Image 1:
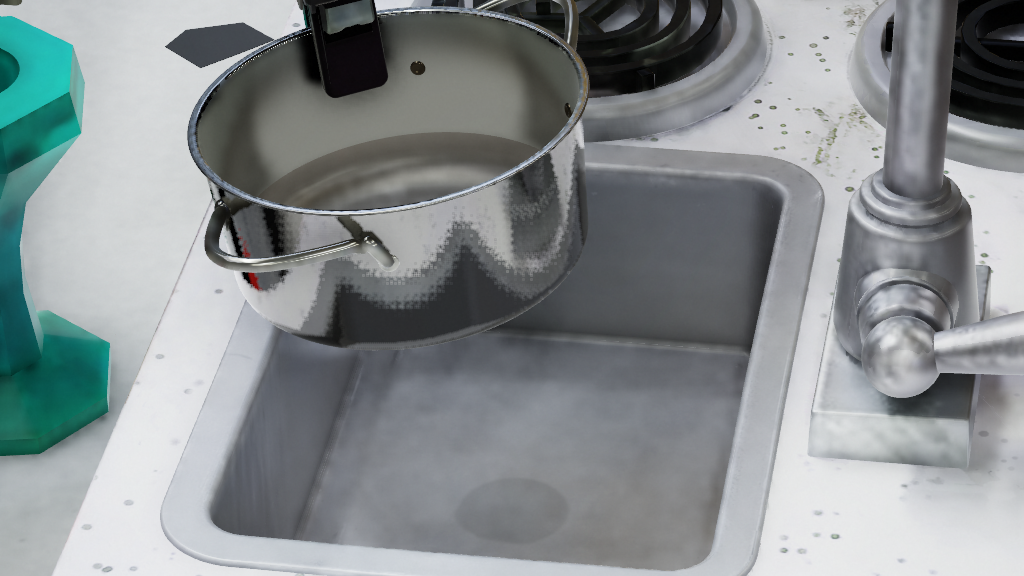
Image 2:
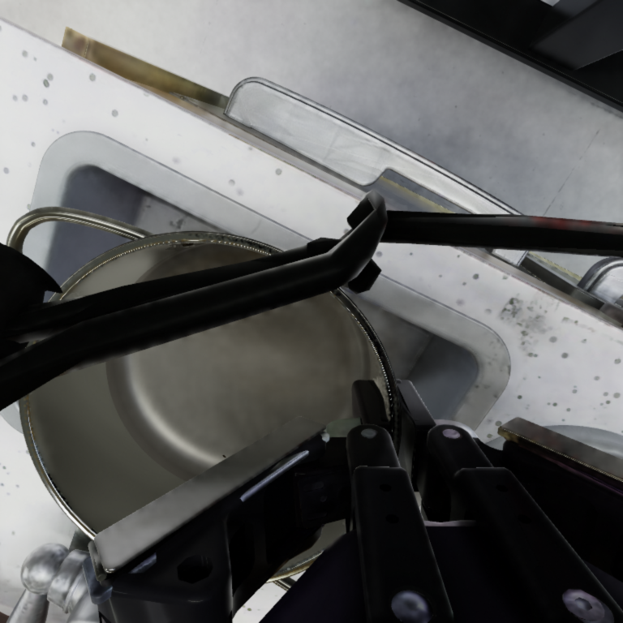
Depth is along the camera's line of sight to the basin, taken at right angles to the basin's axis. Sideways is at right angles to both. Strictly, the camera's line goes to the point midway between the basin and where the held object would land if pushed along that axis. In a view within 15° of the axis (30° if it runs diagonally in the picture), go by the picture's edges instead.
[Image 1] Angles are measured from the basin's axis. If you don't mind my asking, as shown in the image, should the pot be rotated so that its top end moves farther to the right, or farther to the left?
Its top end should move 6° farther to the right.

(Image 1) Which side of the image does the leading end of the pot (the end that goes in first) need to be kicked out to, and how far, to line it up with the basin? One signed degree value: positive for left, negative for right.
6°

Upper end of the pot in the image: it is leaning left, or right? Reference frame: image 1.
left

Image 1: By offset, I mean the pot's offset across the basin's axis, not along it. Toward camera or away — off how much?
11.5 mm away from the camera.

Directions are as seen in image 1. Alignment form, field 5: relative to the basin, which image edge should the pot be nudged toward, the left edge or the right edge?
Right edge

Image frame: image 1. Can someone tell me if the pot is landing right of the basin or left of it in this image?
It's landing left of it.

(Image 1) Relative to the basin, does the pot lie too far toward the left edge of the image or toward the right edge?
It lies too far toward the left edge.
